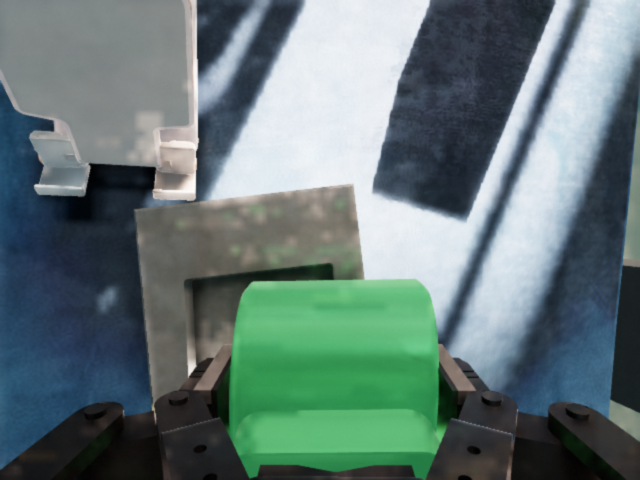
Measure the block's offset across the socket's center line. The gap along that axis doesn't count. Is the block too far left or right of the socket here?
right
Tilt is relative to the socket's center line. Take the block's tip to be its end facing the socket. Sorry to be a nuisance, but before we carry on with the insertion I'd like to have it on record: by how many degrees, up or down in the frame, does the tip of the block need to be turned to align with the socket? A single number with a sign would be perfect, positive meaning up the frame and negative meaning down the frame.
-9°
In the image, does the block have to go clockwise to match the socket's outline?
No.
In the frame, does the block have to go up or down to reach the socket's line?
It has to go up in the frame.
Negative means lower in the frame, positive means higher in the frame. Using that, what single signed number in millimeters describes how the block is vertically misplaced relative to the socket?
-1.7 mm
